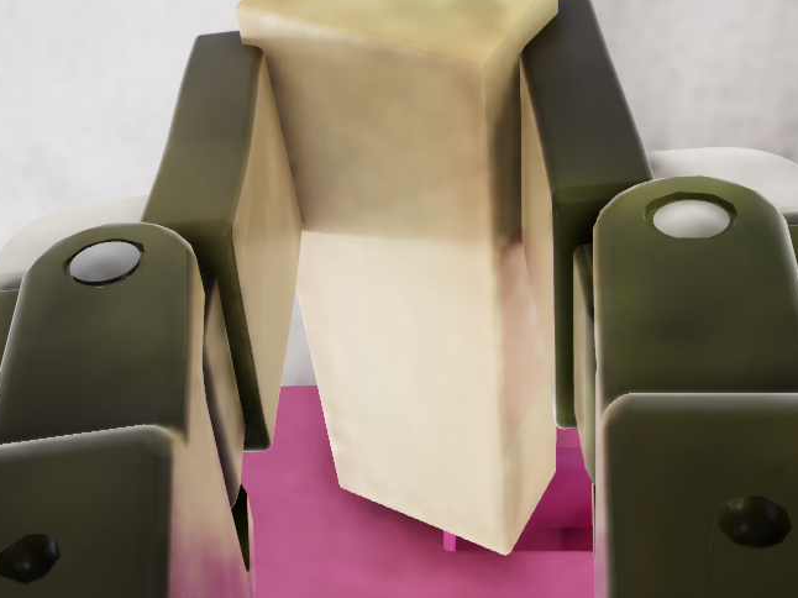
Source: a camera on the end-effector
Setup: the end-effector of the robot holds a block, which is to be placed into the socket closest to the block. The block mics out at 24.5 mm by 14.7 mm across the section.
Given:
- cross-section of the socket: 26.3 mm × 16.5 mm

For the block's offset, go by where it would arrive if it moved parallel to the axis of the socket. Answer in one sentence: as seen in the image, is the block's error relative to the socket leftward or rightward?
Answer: Its error is leftward.
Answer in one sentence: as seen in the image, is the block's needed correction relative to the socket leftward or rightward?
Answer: Its needed correction is rightward.
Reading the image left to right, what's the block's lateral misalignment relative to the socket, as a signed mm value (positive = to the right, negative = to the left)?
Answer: -12.5 mm
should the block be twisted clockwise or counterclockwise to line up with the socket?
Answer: counterclockwise
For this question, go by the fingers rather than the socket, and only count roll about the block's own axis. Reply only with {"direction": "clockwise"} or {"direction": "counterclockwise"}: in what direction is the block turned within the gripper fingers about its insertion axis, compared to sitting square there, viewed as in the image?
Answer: {"direction": "clockwise"}
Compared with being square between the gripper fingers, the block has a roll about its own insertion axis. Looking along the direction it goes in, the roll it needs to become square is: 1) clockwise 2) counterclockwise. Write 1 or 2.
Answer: 2
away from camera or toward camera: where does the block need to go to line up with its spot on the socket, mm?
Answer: away from camera, 0.8 mm
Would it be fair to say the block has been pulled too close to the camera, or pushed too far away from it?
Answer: pulled
